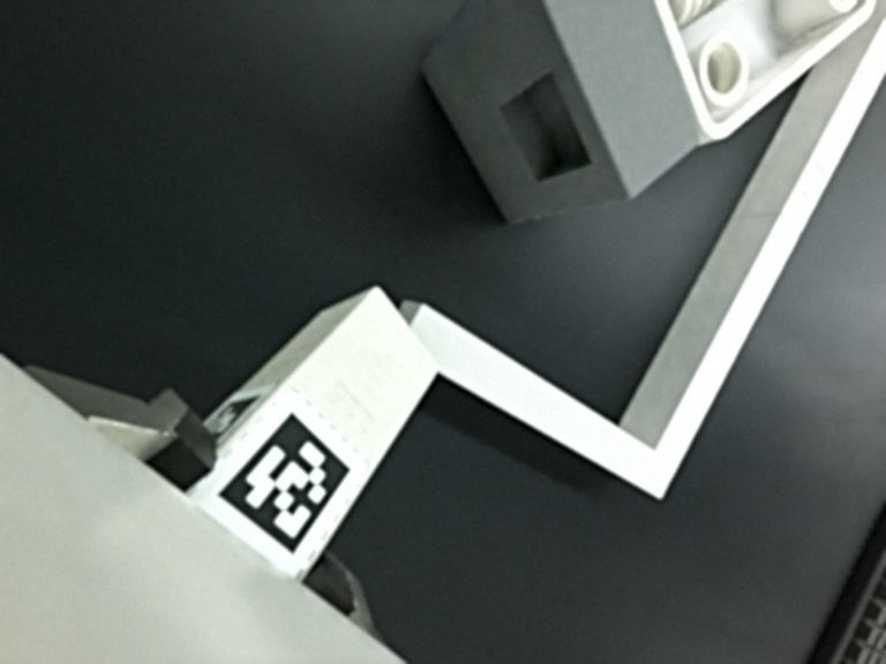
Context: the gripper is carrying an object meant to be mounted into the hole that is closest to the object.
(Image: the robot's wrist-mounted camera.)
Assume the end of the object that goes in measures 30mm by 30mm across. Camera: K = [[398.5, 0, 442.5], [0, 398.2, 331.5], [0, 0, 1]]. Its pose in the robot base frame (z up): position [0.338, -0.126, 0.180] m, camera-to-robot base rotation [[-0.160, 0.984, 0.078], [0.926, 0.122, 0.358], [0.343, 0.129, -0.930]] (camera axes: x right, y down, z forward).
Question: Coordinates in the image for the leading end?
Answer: (379, 337)

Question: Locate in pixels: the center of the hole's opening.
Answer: (542, 133)

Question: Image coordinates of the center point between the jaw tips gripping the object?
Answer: (233, 526)

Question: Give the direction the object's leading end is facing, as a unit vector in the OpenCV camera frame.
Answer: [0.44, -0.63, 0.64]

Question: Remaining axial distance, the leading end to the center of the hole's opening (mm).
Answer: 88 mm

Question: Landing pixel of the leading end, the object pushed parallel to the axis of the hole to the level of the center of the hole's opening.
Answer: (580, 180)

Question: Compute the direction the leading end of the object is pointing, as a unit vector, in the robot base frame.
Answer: [-0.64, 0.56, -0.53]

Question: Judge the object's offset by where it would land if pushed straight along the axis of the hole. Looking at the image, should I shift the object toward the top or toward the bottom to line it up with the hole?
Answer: Shift it toward the top of the image.

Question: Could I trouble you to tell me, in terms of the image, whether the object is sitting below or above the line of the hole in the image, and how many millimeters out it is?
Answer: Below, 21 mm

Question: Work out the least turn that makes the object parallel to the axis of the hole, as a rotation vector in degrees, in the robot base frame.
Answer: [22, 23, -3]

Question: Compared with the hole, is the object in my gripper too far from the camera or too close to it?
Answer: It's too close to the camera.

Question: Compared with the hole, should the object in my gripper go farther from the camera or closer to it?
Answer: It should go farther from the camera.

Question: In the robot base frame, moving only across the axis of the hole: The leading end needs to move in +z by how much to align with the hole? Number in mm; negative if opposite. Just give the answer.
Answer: -6

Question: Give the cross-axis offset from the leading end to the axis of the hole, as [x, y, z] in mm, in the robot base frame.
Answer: [-13.9, -14.2, -6.4]

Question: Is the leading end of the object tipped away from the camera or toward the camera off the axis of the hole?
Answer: away

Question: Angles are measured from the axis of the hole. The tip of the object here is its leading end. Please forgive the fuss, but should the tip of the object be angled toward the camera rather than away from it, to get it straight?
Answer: Yes

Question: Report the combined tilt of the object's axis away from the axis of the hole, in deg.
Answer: 32
